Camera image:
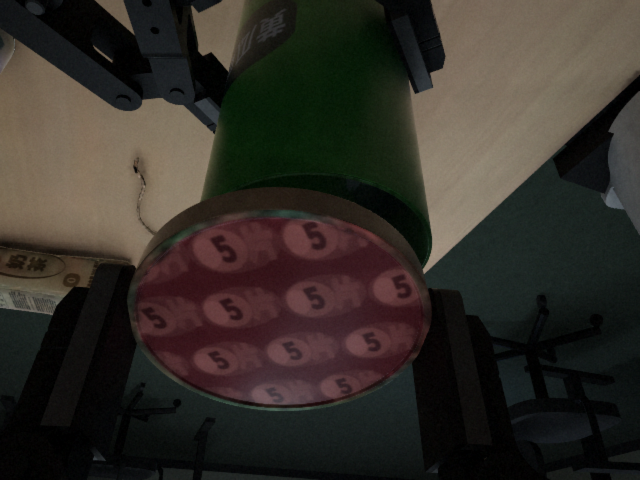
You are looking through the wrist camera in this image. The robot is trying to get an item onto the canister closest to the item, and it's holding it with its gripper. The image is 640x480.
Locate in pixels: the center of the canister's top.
(312, 255)
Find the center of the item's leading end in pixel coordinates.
(282, 305)
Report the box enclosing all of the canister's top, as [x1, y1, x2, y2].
[192, 173, 432, 310]
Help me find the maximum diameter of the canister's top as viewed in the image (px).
240
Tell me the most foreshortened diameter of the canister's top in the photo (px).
136
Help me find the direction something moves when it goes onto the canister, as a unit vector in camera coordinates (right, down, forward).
[0.01, -0.81, 0.58]
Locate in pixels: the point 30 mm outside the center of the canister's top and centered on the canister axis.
(310, 356)
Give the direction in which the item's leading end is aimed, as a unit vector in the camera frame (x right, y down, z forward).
[-0.01, -0.64, 0.77]
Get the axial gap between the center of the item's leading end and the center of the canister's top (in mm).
19.1
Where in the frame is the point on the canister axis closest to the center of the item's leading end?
(311, 316)
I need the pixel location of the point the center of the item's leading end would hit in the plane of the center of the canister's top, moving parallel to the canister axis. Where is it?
(286, 242)
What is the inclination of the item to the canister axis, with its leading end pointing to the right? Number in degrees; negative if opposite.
-1
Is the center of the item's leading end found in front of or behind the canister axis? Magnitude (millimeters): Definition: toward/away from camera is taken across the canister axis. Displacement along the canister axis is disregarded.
5.6 mm in front
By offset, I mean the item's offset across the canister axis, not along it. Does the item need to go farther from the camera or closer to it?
Farther from the camera, by 5.6 mm.
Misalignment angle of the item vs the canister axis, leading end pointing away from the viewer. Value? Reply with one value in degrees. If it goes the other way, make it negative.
+15
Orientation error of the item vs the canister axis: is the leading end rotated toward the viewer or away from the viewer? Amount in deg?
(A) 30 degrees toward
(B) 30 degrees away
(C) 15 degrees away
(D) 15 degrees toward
C
